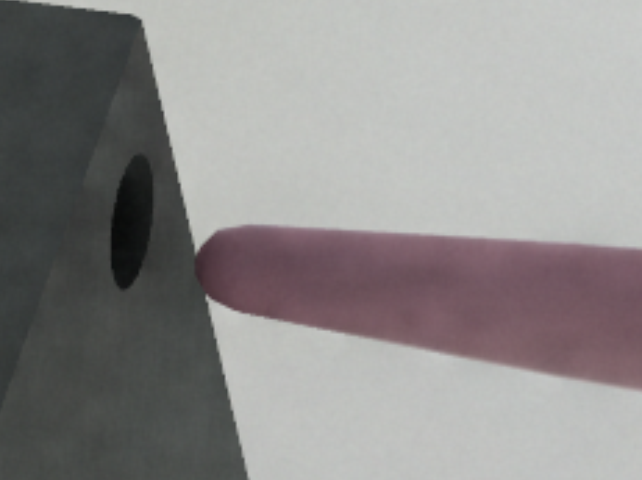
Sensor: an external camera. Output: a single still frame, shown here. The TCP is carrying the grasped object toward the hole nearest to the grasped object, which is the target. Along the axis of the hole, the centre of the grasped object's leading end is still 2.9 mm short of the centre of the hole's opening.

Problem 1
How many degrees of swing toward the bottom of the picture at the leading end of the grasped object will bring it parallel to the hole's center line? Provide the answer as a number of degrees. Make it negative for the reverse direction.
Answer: 0
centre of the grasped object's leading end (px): (200, 262)
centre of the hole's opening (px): (132, 221)
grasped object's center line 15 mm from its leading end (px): (424, 291)
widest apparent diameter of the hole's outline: 137 px
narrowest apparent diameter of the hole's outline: 39 px

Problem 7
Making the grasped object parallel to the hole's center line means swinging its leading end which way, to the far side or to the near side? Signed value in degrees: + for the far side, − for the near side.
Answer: -1
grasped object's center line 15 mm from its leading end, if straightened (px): (425, 292)
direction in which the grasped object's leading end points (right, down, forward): [-0.94, -0.12, 0.33]
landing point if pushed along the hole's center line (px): (158, 256)
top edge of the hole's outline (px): (141, 152)

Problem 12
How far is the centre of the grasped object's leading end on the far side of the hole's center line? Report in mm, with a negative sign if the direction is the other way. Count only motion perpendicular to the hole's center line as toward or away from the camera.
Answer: +6.8

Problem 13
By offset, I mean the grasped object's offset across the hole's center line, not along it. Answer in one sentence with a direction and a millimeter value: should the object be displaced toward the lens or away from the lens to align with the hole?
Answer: It should be displaced 6.8 mm toward the lens.
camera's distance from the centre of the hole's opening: 56.7 cm
